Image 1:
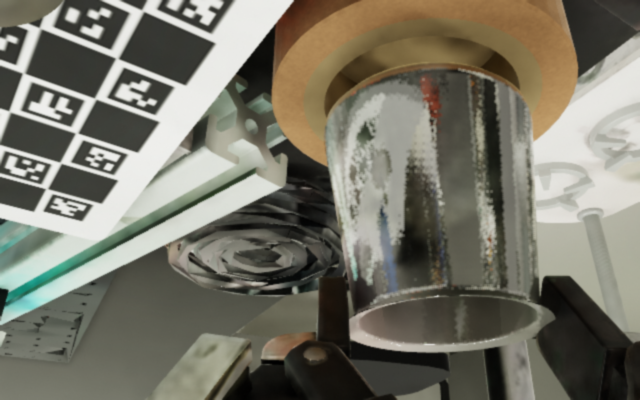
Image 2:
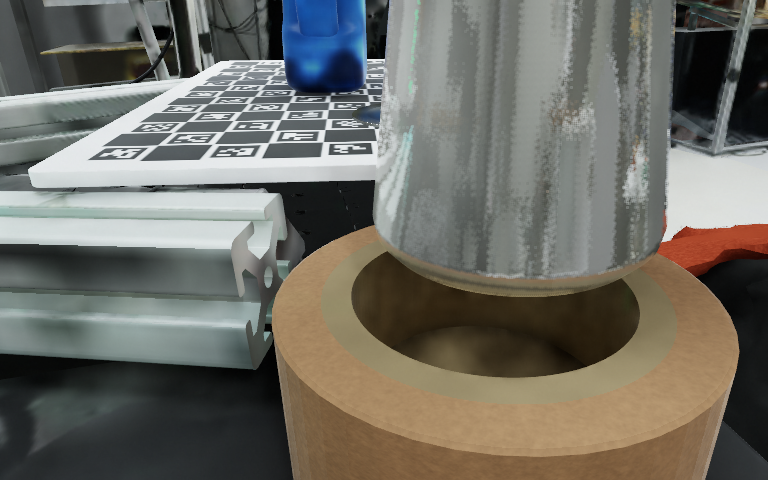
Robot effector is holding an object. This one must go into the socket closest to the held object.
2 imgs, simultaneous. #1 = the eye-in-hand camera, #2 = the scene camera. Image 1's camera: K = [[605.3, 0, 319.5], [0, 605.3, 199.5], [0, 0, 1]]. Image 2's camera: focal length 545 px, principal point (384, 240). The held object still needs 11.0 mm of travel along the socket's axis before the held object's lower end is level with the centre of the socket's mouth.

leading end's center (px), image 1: (423, 118)
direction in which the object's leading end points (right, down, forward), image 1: [0.01, -0.89, 0.46]
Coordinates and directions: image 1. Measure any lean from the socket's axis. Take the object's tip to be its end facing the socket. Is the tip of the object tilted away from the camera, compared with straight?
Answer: No
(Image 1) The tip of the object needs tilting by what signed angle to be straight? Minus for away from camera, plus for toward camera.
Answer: -2°
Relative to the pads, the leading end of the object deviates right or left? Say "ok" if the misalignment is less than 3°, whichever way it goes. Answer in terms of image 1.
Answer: ok
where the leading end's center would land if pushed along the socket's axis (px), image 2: (507, 277)
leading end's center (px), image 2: (509, 236)
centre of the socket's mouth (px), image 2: (488, 288)
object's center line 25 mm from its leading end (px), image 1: (429, 187)
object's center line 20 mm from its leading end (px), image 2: (513, 153)
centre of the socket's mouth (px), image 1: (420, 105)
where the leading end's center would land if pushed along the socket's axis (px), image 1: (420, 91)
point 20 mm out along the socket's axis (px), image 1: (424, 154)
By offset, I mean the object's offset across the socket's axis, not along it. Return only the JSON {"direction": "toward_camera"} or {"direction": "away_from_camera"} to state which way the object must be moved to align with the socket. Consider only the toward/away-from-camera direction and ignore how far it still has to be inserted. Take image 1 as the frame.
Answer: {"direction": "away_from_camera"}
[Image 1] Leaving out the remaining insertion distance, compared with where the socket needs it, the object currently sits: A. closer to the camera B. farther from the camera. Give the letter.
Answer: A
